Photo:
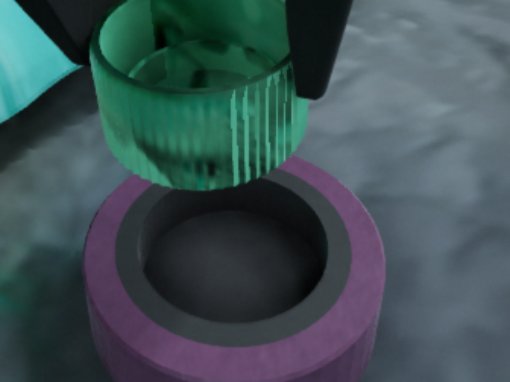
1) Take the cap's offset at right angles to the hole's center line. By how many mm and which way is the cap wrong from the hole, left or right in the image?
4.3 mm left
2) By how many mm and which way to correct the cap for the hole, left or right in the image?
4.3 mm right
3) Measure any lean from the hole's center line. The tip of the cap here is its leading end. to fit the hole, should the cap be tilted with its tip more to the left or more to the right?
left
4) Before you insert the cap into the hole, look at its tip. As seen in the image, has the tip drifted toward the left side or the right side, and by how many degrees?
The right side, 2 degrees
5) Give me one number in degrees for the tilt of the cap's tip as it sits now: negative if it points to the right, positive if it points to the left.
-2°
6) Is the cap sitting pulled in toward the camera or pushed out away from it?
Pulled in toward the camera, 1.6 mm.
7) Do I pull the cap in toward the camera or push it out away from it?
Push it out away from the camera, 1.6 mm.
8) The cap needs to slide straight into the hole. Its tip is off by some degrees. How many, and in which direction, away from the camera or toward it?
4 degrees, away from the camera.
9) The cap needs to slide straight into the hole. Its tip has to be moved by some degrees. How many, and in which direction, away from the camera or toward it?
4 degrees, toward the camera.
